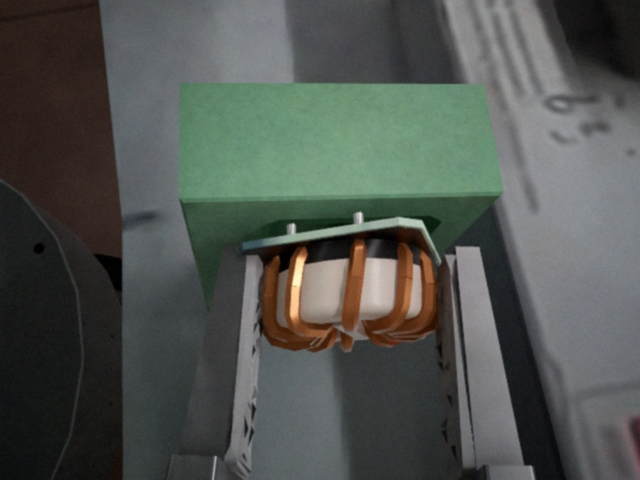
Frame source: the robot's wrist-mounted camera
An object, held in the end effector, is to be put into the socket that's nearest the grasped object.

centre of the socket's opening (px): [341, 247]
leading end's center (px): [343, 239]
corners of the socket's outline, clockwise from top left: [260, 220], [447, 215], [401, 267], [256, 273]
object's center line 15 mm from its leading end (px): [348, 311]
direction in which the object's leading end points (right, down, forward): [-0.06, -0.95, 0.32]
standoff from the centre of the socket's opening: 0.002 m
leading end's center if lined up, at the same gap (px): [342, 256]
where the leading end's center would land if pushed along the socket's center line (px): [342, 229]
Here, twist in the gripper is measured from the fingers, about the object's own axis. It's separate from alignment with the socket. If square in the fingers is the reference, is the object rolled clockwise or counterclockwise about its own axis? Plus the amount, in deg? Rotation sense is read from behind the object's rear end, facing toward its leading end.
16.1° counterclockwise
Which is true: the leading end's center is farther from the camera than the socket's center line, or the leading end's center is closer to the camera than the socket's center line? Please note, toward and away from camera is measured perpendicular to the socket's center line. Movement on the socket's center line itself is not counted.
closer
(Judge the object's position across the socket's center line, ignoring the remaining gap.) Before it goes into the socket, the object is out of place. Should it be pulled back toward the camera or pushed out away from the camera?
Pushed out
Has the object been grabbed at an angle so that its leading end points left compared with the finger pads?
yes
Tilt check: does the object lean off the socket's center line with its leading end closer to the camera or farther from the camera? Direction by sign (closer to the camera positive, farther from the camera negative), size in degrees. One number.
-0.1
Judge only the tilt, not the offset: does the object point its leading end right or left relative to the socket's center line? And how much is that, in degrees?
0.9° right
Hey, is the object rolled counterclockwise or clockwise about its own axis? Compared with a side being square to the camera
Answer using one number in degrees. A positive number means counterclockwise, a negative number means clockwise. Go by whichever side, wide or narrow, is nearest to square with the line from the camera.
+14.3
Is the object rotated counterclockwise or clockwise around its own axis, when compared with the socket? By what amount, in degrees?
24.6° counterclockwise
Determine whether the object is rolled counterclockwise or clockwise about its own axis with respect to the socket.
counterclockwise
